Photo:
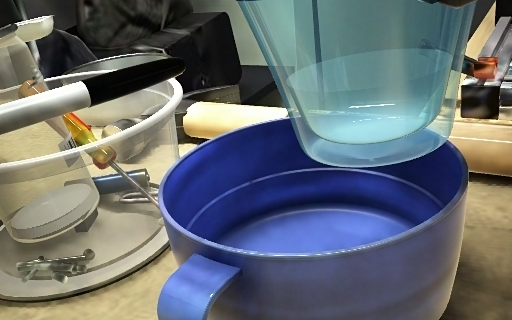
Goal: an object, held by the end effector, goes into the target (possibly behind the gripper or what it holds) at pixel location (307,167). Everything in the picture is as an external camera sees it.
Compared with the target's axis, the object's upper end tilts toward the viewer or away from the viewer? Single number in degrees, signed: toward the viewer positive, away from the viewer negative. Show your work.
Bottom at (374, 141)
30 mm back along its center line: (365, 59)
If it were straight, that would be at (371, 60)
The difference has a component of 1.7 px away from the viewer
At about 0.82 px/mm, that's 1.7 / 0.82 = 2.1 mm
Its upper end leans asin(2.1 / 30) = 4° that way, so its bottom points toward the viewer
So: -4
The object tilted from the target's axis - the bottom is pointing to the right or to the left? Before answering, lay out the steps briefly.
Bottom at (374, 141)
30 mm back along its center line: (365, 59)
If it were straight, that would be at (371, 60)
The difference has a component of 5.8 px to the left
At about 3.01 px/mm, that's 5.8 / 3.01 = 1.9 mm
Its upper end leans asin(1.9 / 30) = 4° that way, so its bottom points to the right
So: right
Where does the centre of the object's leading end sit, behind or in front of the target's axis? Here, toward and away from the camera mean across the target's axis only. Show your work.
Bottom at (374, 141), target at (307, 167)
Gap along the axis ≈ 3.8 mm
Pushed straight in, it lands at (375, 151)
Its miss has a component of 11.9 px away from the viewer
Scale that way ≈ 1.2 px/mm
Offset = 11.9 / 1.2 = 9.9 mm
So: behind
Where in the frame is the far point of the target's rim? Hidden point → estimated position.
(310, 115)
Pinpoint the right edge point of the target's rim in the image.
(459, 157)
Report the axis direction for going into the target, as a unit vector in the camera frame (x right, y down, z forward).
[0.13, 0.90, 0.42]
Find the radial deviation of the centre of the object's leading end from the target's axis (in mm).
26.3 mm
